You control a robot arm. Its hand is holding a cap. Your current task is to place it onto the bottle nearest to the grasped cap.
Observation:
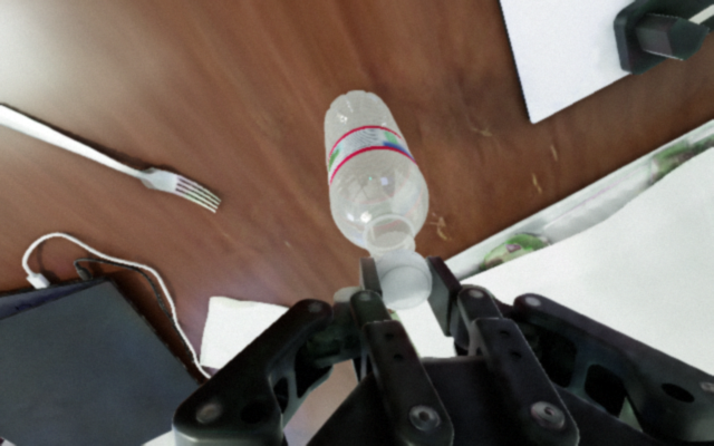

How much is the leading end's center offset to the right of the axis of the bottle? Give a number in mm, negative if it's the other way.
0

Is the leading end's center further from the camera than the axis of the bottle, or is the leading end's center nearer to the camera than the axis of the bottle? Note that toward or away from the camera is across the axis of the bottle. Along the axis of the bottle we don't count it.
further

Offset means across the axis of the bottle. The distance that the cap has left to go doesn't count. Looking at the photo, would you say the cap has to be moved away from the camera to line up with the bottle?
No

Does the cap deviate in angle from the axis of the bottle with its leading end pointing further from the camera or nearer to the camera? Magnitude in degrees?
14.0° further

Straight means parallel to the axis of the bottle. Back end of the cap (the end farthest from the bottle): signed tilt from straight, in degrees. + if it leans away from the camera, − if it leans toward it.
-14.0°

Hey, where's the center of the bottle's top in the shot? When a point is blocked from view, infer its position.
x=392, y=249

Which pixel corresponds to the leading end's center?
x=399, y=274

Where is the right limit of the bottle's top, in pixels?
x=415, y=243

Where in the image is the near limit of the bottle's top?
x=387, y=232

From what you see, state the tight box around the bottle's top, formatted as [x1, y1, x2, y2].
[369, 231, 415, 266]

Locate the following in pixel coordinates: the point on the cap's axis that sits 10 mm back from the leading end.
x=403, y=285

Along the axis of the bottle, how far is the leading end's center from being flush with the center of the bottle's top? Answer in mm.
17 mm

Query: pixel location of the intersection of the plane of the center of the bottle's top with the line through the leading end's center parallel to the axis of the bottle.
x=393, y=252

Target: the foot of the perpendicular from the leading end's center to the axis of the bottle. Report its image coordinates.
x=398, y=271

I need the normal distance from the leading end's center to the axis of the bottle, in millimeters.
2

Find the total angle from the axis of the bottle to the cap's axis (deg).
14.0
